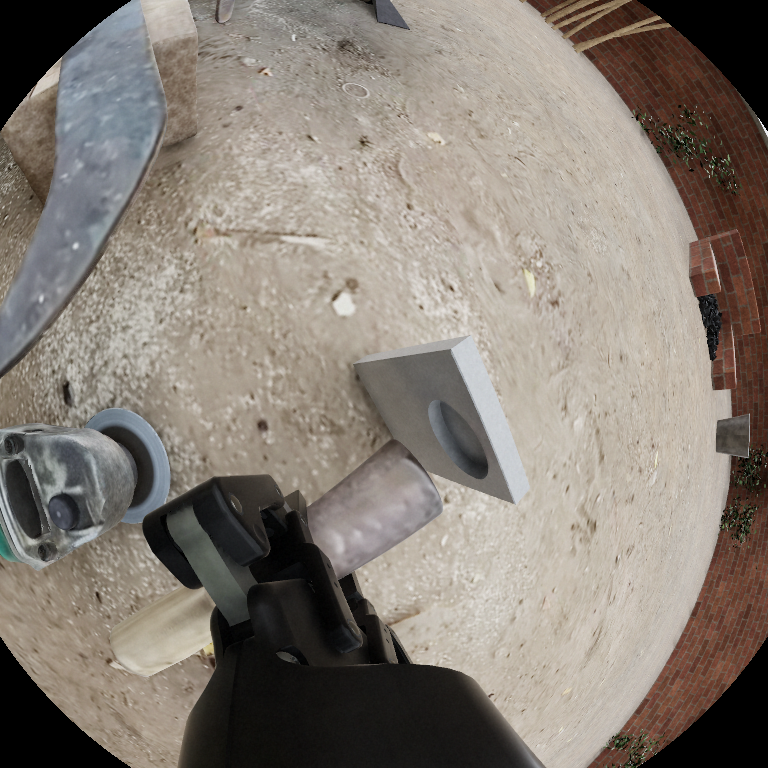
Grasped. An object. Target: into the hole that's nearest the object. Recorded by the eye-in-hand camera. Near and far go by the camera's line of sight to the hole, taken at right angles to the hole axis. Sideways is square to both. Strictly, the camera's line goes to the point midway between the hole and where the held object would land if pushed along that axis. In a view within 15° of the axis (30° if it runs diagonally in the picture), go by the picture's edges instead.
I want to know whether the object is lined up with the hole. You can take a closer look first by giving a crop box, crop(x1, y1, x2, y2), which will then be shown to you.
crop(160, 308, 620, 768)
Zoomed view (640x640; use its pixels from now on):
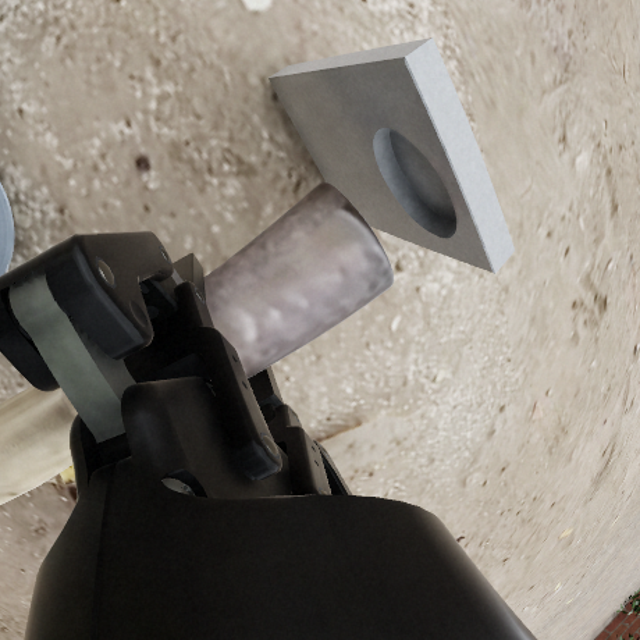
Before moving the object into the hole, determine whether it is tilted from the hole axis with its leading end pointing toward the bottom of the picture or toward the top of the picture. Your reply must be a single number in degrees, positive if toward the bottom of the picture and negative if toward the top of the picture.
+2
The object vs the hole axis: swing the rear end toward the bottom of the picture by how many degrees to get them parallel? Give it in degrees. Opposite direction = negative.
+2
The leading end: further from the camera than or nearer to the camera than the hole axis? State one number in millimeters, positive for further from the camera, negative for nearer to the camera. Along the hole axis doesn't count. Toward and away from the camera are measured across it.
+14.4
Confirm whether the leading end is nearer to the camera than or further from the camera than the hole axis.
Further
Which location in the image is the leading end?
[356, 235]
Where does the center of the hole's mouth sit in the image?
[413, 185]
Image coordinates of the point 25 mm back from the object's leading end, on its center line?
[310, 270]
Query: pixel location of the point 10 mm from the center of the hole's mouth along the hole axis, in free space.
[397, 200]
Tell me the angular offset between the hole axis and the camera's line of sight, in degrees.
63
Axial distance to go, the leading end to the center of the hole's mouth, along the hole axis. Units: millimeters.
28.2 mm
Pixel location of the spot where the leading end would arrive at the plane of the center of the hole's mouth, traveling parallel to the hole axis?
[402, 195]
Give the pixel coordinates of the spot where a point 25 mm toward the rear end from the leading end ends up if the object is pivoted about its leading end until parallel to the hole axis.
[311, 272]
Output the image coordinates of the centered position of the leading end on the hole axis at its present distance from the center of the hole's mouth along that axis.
[365, 228]
